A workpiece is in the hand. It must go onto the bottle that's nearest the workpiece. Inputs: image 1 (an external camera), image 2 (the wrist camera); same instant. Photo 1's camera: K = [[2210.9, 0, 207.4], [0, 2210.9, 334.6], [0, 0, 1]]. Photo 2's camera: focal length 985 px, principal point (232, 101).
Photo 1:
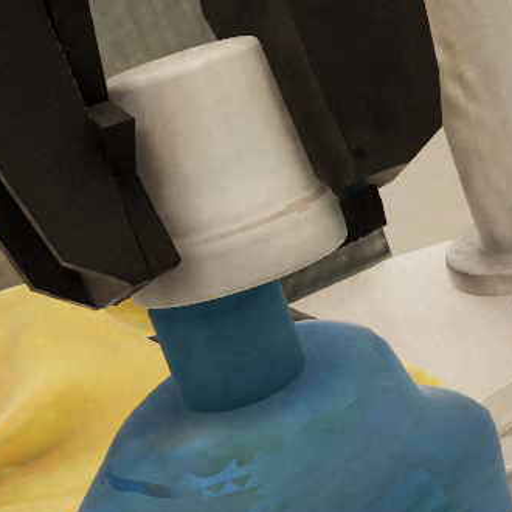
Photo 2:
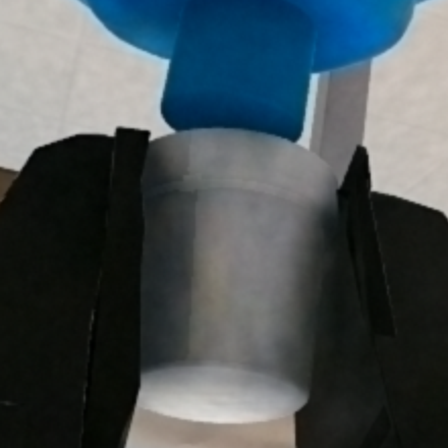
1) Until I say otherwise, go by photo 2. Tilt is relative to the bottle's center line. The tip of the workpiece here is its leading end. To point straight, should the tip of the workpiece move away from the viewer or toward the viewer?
toward
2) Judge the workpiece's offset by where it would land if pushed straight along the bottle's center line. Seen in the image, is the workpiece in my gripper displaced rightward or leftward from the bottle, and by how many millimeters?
Rightward, 0.8 mm
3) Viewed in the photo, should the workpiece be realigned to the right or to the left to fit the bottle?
Left
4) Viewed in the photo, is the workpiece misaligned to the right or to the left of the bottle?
Right
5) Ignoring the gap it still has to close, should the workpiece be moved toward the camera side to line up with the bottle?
Yes
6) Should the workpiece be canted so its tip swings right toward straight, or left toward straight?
Right
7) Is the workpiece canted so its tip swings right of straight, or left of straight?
Left
